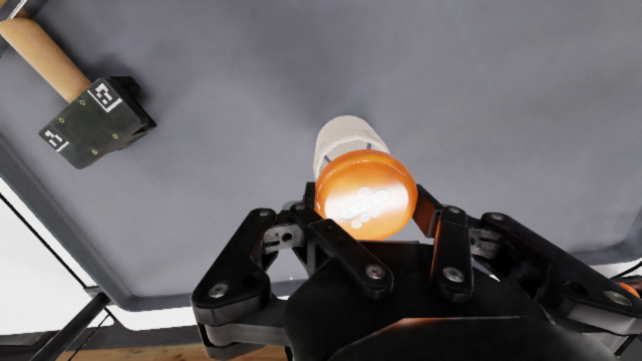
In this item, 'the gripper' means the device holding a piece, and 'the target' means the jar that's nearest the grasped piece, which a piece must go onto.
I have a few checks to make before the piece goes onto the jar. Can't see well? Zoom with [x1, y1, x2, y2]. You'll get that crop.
[260, 90, 430, 260]
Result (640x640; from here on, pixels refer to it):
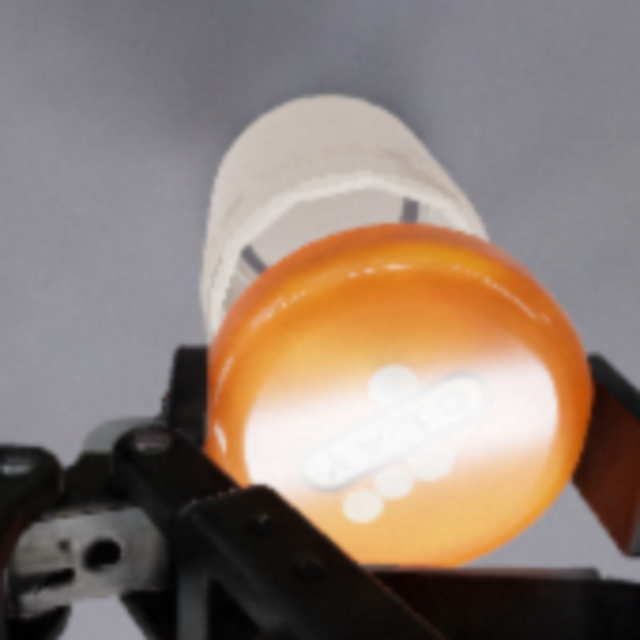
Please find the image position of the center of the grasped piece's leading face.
[384, 396]
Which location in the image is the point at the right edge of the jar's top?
[499, 279]
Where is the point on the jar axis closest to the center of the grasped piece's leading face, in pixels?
[371, 378]
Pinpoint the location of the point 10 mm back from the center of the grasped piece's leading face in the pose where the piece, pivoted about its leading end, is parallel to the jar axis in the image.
[393, 423]
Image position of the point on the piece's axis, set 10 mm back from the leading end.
[393, 424]
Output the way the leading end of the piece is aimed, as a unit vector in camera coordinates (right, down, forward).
[0.00, -0.45, 0.89]
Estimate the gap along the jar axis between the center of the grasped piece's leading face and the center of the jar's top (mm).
27
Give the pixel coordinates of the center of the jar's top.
[355, 321]
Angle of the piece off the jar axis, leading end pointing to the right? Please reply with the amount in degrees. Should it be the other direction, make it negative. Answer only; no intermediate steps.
0
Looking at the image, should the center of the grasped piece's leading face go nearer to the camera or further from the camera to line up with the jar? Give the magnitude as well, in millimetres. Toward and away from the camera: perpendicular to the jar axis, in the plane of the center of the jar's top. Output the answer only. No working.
5 mm nearer
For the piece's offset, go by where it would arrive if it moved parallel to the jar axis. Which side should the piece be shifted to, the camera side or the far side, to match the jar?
The camera side, 5 mm.
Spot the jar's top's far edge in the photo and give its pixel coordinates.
[389, 438]
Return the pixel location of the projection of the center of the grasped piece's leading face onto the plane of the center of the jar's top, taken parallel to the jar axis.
[367, 337]
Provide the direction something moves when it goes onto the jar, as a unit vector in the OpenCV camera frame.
[0.02, -0.44, 0.90]
